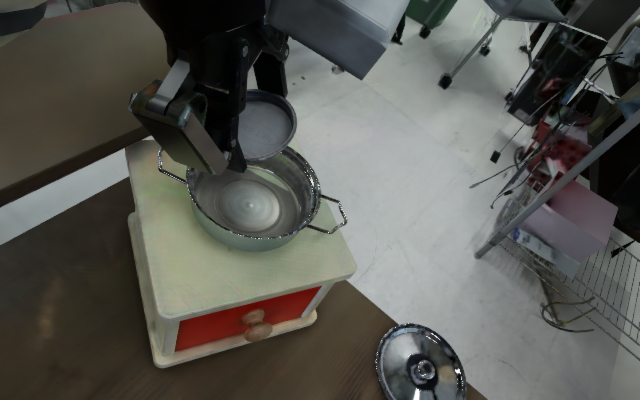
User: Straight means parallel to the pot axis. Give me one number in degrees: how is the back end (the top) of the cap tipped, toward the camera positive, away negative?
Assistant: +12.1°
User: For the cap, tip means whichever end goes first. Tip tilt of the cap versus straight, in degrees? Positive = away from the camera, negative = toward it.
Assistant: +12.1°
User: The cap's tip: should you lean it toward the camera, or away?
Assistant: toward
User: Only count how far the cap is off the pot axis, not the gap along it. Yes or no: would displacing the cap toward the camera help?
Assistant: Yes
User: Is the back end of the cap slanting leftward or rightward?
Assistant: It slants leftward.
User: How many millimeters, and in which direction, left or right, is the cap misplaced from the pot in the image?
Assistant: 13.7 mm, left
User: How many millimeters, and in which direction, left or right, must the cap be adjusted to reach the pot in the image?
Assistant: 13.7 mm, right
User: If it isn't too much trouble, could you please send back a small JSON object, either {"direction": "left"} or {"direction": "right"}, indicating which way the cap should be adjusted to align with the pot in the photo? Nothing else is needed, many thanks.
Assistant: {"direction": "right"}
